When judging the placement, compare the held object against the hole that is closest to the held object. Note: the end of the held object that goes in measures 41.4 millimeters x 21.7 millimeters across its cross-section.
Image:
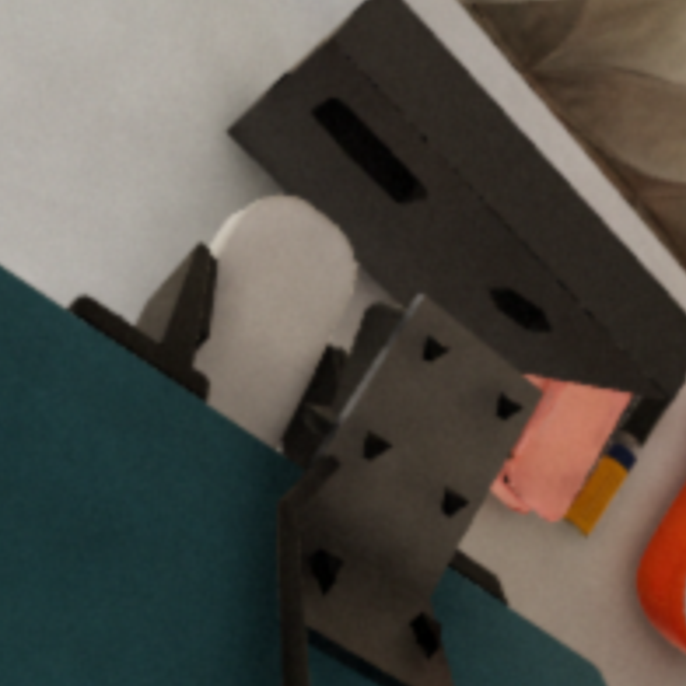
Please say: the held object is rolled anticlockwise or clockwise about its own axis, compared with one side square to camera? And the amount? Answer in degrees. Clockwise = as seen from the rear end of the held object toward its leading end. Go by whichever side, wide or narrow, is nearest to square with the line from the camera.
clockwise, 18.0°
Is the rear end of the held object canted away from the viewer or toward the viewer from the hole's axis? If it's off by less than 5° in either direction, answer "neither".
toward
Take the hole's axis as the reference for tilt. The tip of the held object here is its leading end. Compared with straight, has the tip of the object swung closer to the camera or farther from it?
farther
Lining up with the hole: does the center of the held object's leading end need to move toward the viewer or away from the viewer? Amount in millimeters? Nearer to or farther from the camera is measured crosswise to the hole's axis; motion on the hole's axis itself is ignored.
Can't tell exactly from this view: somewhere between 3 mm toward and 8 mm away. I'd look again from closer, or from another side.
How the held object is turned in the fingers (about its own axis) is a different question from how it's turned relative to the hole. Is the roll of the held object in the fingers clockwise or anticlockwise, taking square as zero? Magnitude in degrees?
anticlockwise, 1.2°
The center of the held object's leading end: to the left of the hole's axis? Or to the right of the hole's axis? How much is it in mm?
0 mm
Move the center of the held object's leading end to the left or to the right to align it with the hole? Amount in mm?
0 mm
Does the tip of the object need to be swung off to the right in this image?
Yes.
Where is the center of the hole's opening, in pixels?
[368, 153]
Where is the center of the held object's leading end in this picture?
[310, 219]
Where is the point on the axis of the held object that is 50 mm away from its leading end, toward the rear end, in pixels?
[231, 360]
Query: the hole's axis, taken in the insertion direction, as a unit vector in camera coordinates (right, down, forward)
[0.62, -0.69, 0.37]
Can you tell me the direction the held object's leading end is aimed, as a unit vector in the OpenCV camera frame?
[0.42, -0.74, 0.53]
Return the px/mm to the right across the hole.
3.0
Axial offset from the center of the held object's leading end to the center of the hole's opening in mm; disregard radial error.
31 mm
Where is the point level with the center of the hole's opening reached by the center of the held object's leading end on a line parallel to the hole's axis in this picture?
[368, 152]
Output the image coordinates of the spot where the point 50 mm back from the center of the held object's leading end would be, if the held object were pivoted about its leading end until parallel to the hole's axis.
[200, 345]
